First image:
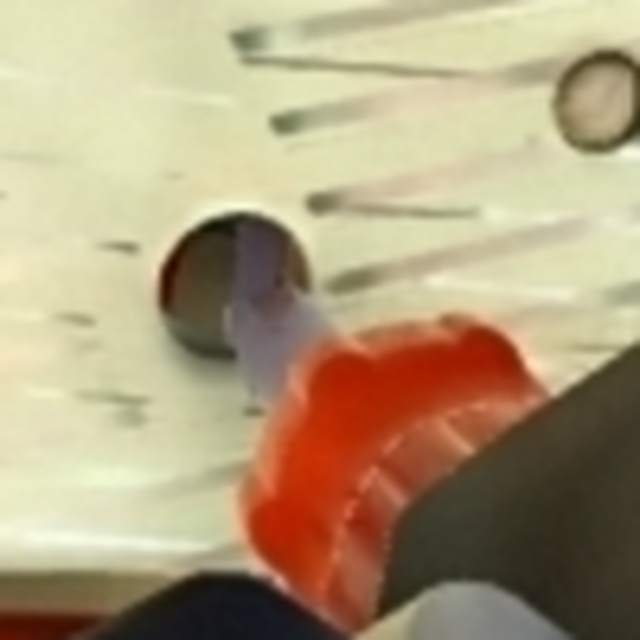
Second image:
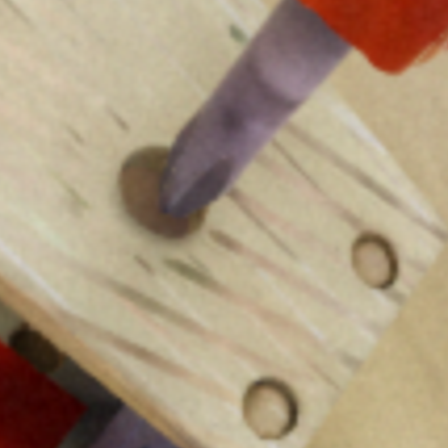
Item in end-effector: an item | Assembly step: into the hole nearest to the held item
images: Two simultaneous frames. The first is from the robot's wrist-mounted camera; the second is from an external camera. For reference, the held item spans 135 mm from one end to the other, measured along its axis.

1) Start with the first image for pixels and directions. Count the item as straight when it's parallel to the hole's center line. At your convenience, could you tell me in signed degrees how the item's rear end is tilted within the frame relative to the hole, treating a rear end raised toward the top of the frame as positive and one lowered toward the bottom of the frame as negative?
+8°

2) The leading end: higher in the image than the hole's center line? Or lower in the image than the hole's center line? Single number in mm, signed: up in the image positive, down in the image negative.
-2.5

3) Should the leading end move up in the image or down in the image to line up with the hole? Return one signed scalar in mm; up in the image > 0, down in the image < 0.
+2.5
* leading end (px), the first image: [251, 314]
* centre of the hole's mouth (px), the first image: [234, 286]
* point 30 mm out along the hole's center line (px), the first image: [308, 405]
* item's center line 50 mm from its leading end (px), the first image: [386, 456]
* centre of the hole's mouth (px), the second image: [165, 191]
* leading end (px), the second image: [169, 205]
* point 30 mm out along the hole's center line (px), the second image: [240, 105]
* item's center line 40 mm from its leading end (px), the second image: [294, 52]
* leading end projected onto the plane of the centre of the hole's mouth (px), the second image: [166, 208]
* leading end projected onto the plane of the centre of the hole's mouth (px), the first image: [248, 309]

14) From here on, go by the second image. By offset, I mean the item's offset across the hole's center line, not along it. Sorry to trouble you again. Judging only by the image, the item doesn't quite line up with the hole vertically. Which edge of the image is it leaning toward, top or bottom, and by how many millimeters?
Bottom, 2.8 mm
